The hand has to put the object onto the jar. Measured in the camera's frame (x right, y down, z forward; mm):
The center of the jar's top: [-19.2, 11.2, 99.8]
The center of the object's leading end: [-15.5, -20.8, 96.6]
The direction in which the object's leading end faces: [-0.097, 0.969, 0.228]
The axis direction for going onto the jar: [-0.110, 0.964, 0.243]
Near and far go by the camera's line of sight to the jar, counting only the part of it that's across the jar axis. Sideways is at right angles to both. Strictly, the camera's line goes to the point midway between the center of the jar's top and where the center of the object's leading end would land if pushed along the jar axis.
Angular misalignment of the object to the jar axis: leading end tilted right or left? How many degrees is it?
1 degree right
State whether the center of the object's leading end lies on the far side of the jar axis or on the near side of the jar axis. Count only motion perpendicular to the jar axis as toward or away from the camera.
Far side
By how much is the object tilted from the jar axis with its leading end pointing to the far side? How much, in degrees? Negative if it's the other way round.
-1
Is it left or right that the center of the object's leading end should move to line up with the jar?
Left
